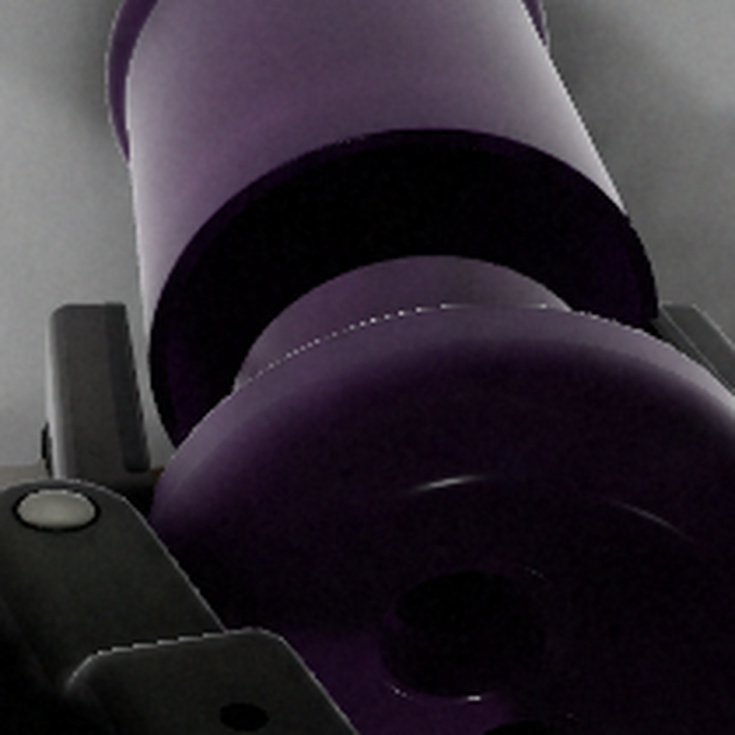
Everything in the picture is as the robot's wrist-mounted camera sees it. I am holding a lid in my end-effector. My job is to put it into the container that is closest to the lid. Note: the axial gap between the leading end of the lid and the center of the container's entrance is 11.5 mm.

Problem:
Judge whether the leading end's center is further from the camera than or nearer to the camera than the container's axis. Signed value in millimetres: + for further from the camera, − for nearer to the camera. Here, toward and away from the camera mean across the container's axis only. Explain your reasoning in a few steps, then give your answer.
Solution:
Leading end at (415,411), container at (402,352)
Gap along the axis ≈ 11.5 mm
Pushed straight in, it lands at (392,328)
Its miss has a component of 25.6 px nearer to the camera
Scale that way ≈ 9.78 px/mm
Offset = 25.6 / 9.78 = 2.6 mm
=> -2.6

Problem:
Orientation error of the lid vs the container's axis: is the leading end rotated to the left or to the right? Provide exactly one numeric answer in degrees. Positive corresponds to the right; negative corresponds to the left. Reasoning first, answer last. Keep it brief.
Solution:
Leading end at (415,411)
30 mm back along its center line: (487,693)
If it were straight, that would be at (491,686)
The difference has a component of 5.1 px to the left
At about 15.47 px/mm, that's 5.1 / 15.47 = 0.3 mm
Its back end leans asin(0.3 / 30) = 1° that way, so its leading end points to the right
=> 1
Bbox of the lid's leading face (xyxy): [230, 256, 602, 551]
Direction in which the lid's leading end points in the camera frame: [-0.02, -0.53, 0.84]
